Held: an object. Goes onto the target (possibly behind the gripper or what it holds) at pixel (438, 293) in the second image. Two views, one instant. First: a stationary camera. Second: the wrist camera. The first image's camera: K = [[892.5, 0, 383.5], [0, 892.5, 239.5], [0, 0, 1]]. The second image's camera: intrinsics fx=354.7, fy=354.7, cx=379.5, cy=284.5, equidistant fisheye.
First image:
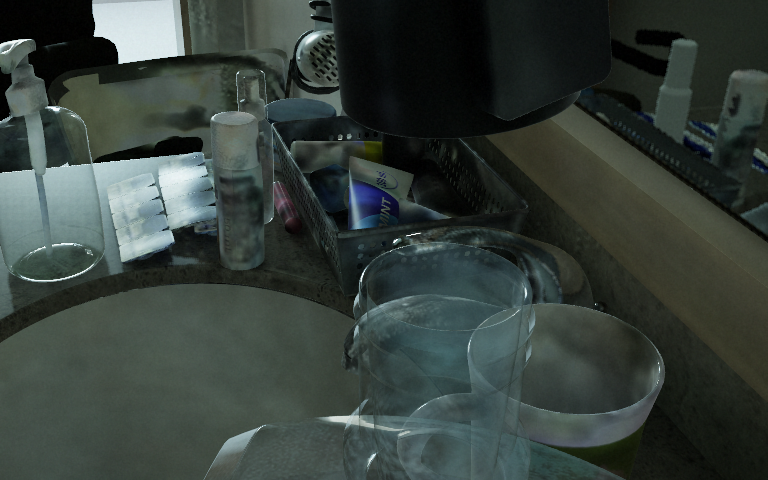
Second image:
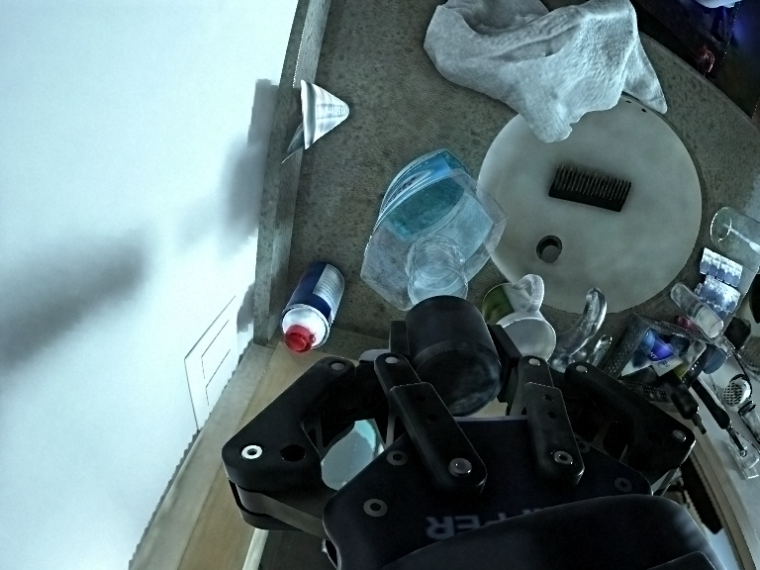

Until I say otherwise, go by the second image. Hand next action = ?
Tilt the object's tail end 4° to the left and 5° further from the camera, pivoting on its leading end. Then slide it straight on.

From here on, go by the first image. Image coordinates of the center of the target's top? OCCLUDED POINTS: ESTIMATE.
(446, 283)

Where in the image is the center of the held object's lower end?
(458, 94)

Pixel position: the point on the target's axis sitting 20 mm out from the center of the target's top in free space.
(451, 191)

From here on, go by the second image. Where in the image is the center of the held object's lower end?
(443, 332)

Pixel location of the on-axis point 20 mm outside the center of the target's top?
(440, 311)

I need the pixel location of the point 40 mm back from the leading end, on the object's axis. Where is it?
(455, 382)

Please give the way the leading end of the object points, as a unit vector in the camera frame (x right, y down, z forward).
[0.03, -0.38, 0.92]

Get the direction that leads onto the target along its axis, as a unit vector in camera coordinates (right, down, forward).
[0.08, -0.47, 0.88]

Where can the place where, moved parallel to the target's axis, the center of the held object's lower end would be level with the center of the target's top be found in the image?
(438, 293)

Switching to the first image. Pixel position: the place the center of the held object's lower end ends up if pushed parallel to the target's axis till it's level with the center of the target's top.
(446, 282)

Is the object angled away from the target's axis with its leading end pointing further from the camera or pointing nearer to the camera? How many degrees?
further, 1°

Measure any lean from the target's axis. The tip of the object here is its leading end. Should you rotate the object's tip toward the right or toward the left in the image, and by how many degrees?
Toward the left, 7°

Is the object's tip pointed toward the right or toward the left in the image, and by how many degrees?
Toward the right, 7°
